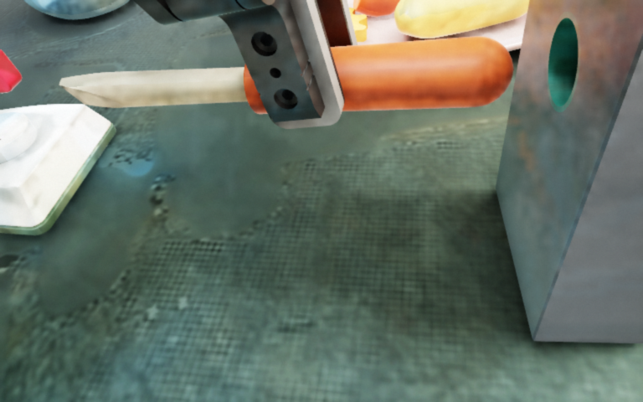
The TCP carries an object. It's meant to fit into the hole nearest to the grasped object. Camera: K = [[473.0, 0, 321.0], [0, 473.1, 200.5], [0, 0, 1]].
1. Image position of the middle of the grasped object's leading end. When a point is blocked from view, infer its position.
[513, 70]

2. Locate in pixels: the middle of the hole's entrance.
[561, 63]

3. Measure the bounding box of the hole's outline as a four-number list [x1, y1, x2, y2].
[548, 18, 578, 106]

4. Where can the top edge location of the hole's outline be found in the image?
[564, 18]

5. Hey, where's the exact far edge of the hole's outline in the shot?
[548, 64]

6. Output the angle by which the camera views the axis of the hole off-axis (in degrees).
72°

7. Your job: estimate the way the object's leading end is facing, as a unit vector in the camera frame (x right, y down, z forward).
[0.95, 0.03, -0.30]

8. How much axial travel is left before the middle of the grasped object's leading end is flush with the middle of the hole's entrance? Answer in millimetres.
11.9 mm

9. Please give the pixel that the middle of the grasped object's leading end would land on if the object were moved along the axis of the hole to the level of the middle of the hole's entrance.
[560, 67]

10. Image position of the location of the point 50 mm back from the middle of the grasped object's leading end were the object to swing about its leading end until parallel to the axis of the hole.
[331, 81]

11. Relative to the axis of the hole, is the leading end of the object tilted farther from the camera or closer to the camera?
closer

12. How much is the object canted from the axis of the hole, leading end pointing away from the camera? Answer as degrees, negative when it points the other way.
-9

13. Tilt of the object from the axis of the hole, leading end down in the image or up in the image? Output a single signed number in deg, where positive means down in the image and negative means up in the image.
1

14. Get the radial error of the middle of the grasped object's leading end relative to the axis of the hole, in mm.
1.6 mm
